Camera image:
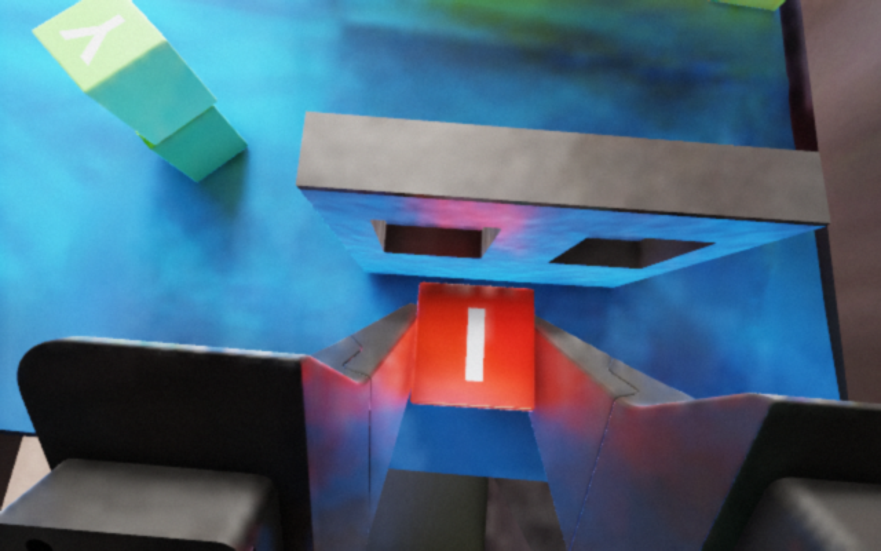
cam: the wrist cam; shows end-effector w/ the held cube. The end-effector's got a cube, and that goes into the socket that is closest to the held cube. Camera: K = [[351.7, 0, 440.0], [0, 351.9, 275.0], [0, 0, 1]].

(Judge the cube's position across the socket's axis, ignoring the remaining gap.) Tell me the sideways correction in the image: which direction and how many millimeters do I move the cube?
Left, 11.9 mm
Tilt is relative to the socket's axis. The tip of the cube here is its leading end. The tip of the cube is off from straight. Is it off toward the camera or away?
away
